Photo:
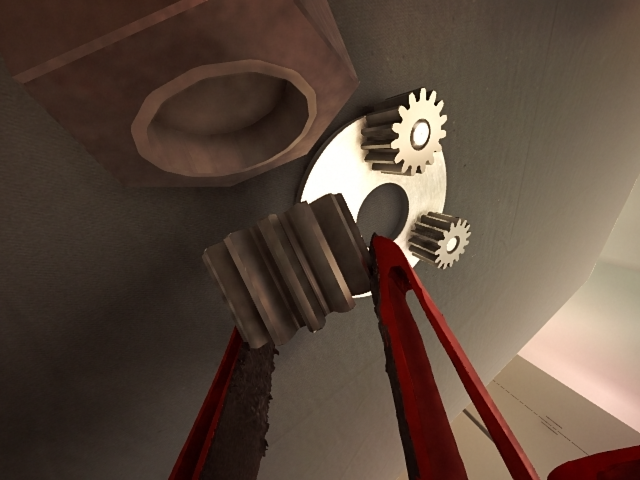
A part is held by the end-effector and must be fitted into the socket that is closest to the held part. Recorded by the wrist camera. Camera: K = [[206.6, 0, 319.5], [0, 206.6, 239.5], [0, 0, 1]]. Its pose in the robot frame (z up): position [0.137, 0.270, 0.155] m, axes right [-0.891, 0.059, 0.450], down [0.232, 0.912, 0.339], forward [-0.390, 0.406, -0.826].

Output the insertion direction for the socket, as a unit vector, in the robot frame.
[0.14, -0.88, -0.46]
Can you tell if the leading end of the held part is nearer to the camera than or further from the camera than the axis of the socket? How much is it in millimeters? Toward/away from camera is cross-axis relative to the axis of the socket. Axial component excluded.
0.1 mm nearer
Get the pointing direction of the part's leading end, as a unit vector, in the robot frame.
[0.19, -0.87, -0.46]
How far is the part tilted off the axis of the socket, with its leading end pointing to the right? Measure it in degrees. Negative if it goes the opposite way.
-3
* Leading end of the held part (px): (276, 224)
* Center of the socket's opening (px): (239, 137)
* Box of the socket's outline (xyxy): [147, 72, 308, 173]
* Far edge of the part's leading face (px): (278, 229)
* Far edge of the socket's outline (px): (251, 166)
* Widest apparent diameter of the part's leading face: 153 px
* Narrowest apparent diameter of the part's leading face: 18 px
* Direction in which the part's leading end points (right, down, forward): [-0.42, -0.90, -0.04]
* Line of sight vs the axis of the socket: 61 degrees
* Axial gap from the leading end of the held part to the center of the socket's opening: 27.5 mm
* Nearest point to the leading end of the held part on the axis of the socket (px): (276, 224)
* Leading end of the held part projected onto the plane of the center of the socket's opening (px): (239, 137)
